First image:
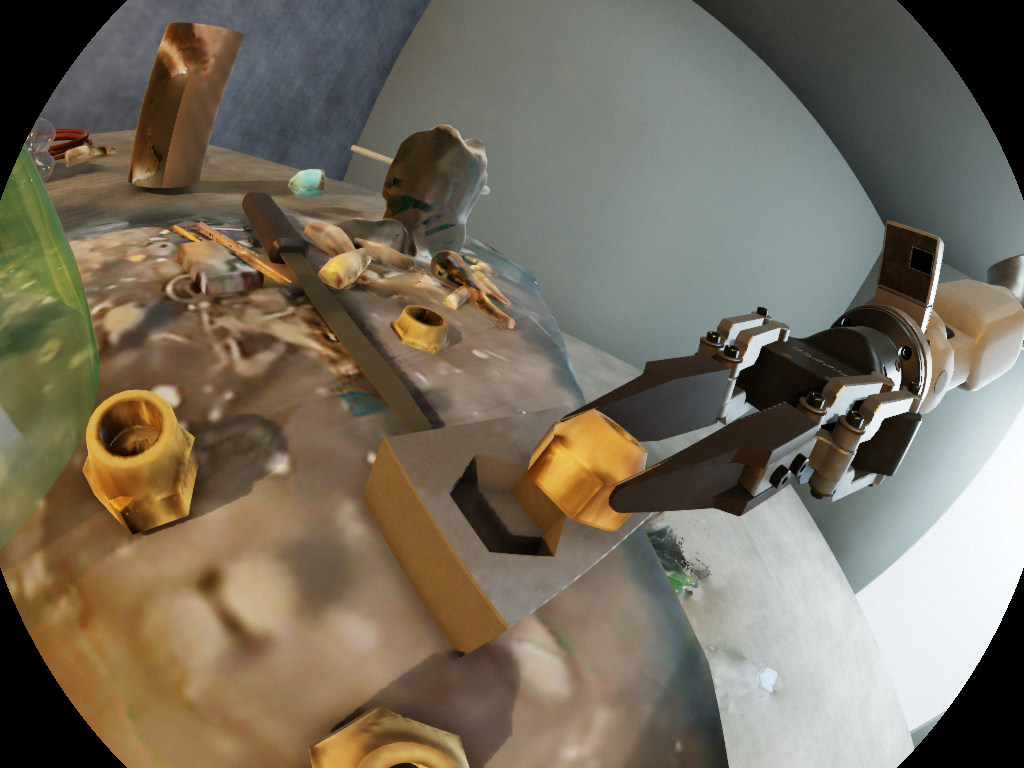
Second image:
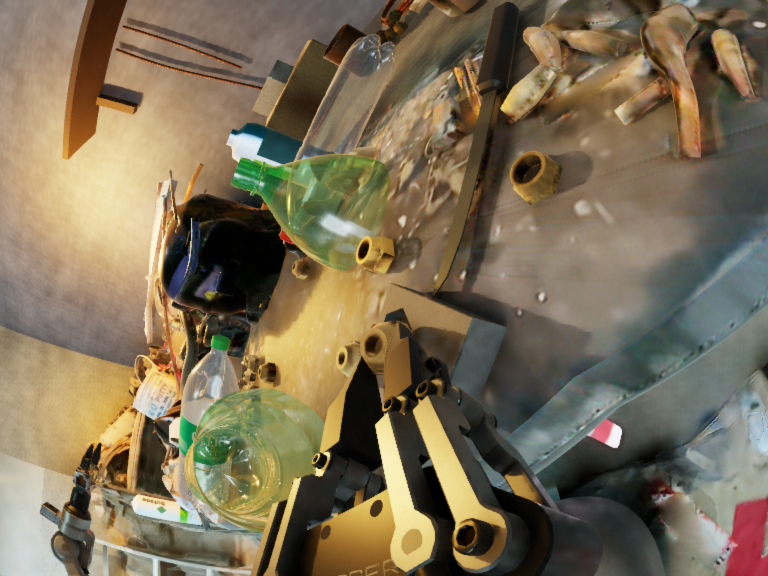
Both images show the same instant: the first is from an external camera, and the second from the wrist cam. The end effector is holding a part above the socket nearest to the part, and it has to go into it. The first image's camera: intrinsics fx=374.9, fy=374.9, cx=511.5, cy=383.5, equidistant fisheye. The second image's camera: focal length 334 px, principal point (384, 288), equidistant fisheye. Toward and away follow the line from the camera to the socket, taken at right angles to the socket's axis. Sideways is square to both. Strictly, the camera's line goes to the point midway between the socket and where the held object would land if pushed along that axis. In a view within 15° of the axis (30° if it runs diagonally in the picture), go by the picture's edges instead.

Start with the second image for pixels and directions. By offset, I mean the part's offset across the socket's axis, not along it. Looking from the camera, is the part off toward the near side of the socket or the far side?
Near side

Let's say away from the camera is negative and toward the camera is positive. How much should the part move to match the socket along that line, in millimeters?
-11.1 mm

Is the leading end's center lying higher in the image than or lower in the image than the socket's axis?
Lower

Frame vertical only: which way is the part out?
Toward the bottom

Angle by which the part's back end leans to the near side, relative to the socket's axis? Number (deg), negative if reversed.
18

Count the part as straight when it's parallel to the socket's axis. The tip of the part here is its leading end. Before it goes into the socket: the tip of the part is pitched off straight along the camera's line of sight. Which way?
Away from the lens

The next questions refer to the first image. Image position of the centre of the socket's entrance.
(512, 503)

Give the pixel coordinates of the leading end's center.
(570, 492)

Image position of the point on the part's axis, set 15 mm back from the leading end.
(611, 442)

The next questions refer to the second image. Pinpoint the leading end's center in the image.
(396, 350)

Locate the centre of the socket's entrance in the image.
(393, 334)

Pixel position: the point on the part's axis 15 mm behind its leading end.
(377, 346)

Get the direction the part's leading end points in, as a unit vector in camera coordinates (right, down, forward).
[0.60, 0.26, 0.76]

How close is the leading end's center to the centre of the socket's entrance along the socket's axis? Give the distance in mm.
4.2 mm

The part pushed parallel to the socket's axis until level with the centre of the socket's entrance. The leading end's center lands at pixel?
(403, 351)

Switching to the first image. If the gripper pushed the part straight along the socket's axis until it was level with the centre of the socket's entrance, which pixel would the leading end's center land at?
(560, 502)
